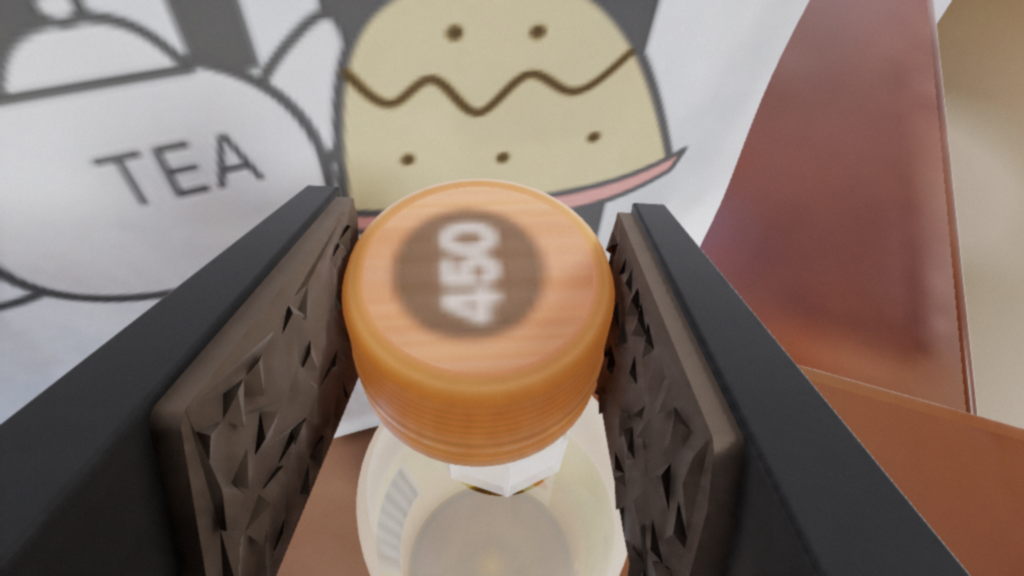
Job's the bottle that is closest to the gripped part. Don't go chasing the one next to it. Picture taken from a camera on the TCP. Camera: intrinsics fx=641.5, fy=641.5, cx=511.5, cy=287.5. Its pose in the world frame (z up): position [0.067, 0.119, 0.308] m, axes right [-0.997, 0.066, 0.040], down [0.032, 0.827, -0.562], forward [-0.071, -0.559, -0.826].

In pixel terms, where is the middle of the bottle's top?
(504, 388)
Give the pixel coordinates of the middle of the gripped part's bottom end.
(480, 352)
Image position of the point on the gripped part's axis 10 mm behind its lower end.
(479, 313)
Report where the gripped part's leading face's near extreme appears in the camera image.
(474, 468)
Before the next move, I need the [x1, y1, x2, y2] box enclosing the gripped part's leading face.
[361, 259, 597, 468]
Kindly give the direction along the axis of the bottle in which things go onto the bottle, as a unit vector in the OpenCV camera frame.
[-0.04, 0.56, 0.83]
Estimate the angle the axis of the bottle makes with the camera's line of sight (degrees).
25°
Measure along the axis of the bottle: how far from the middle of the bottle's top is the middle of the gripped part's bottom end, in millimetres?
20 mm
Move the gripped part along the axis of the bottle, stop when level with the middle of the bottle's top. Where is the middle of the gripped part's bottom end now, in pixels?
(480, 412)
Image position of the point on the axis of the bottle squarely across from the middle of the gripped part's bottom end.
(508, 326)
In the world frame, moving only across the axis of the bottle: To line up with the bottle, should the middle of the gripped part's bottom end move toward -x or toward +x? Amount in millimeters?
-x, 4 mm
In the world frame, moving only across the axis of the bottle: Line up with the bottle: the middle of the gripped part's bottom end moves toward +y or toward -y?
-y
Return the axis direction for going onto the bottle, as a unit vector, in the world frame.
[0.00, 0.00, -1.00]
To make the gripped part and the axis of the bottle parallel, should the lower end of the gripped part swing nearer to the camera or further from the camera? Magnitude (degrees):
Further, 1°
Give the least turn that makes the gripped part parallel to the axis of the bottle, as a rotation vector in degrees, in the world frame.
[-1, 0, 0]
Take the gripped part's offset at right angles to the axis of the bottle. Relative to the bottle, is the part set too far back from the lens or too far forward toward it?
Too far forward toward the lens, 4 mm.
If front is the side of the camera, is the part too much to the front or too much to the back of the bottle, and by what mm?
Too much to the front, 4 mm.
